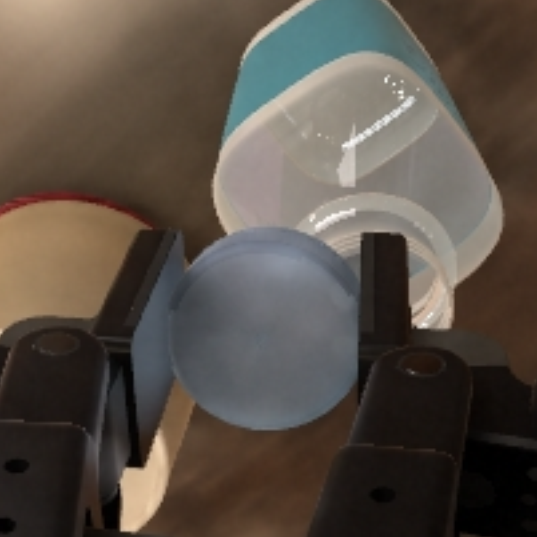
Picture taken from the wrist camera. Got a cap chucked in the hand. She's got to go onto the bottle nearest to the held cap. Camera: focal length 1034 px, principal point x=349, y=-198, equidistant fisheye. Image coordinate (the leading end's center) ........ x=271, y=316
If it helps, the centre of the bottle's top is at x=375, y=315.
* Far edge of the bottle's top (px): x=377, y=380
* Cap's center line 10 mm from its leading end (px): x=266, y=330
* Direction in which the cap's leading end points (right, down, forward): [0.00, 0.27, 0.96]
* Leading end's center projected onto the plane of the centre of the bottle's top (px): x=272, y=302
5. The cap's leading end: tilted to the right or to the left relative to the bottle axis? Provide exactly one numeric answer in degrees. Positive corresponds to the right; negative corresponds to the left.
2
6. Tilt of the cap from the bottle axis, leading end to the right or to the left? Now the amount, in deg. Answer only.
Right, 2°
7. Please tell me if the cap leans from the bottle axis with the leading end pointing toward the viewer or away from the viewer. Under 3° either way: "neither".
Away
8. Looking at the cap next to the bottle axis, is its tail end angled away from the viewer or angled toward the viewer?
Toward
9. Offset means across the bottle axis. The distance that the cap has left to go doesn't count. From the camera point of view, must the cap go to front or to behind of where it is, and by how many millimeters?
To behind, 3.3 mm
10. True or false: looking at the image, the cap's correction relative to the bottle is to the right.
True
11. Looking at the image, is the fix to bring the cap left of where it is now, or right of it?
The fix is to bring it right.
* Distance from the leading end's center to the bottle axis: 17.3 mm
